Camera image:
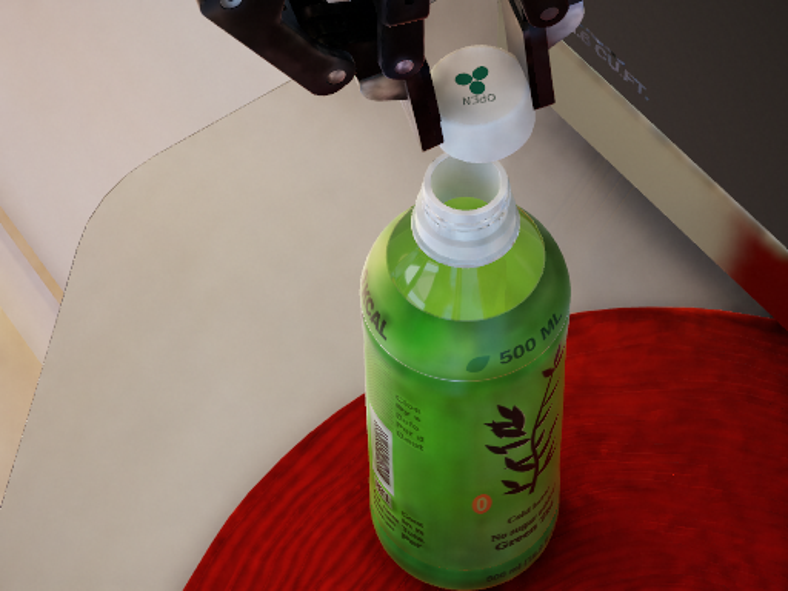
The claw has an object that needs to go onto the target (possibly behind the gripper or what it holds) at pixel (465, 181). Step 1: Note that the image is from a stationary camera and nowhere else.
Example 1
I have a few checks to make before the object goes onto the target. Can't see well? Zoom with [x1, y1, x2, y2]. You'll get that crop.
[370, 40, 570, 240]
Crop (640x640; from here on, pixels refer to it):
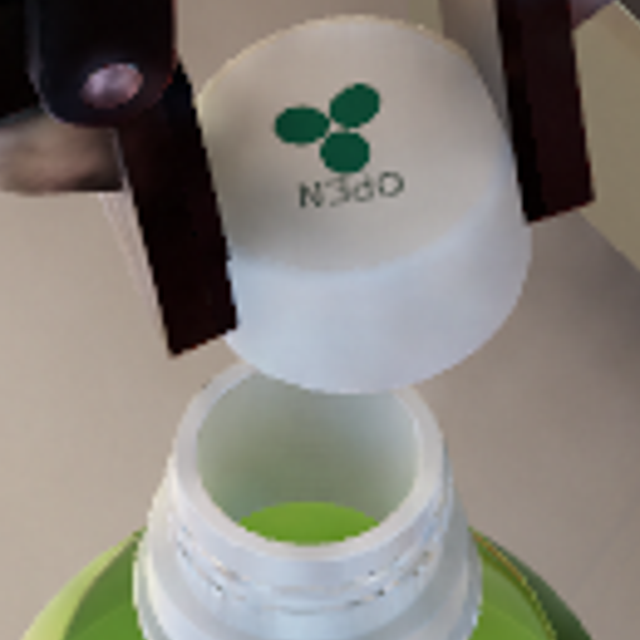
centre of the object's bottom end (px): [364, 261]
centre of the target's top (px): [308, 452]
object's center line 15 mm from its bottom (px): [346, 161]
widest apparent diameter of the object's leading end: 337 px
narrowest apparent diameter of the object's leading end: 271 px
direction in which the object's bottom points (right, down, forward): [0.14, 0.52, 0.84]
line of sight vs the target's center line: 36.4°
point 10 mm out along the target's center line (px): [308, 386]
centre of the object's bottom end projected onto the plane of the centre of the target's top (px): [361, 449]
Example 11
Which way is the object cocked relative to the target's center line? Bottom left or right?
right
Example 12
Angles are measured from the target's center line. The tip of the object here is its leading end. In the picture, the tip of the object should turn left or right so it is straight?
left
